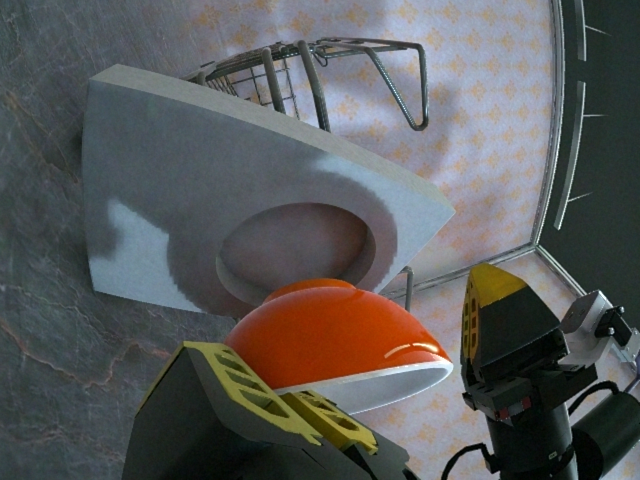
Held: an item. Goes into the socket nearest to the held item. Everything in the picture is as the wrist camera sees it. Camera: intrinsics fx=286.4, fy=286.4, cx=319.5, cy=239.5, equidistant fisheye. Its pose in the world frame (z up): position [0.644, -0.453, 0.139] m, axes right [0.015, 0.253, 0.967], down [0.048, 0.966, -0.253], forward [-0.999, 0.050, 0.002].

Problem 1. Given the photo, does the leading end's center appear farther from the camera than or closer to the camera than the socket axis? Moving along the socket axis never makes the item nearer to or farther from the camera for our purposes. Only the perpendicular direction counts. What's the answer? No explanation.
Farther
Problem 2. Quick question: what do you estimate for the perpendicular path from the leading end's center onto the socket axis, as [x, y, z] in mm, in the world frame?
[12.8, -13.4, -0.8]
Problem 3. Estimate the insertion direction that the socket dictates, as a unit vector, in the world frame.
[-0.72, -0.69, 0.00]
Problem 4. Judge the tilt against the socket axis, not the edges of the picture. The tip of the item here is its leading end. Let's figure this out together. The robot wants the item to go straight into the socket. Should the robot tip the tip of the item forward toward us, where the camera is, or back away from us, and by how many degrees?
Back away from us, 3 degrees.
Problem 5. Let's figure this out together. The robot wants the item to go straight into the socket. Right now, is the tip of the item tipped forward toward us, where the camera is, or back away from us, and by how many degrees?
Forward toward us, 3 degrees.
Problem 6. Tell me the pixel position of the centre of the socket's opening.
(297,267)
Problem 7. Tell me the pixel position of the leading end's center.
(310,305)
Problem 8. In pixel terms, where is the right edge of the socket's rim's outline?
(375,252)
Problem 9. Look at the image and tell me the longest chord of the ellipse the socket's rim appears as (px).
161 px
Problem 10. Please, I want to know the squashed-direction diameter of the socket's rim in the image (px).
105 px
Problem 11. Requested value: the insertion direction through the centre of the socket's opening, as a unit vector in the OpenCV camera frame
[-0.19, -0.70, 0.69]
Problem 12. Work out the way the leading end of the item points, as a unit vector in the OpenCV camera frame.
[-0.17, -0.74, 0.65]
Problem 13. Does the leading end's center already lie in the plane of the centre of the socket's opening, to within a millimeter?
No
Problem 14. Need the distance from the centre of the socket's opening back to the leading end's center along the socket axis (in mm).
13 mm
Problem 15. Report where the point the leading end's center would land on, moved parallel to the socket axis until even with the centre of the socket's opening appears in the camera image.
(306,286)
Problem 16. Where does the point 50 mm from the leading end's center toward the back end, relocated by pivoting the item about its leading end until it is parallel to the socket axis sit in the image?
(328,392)
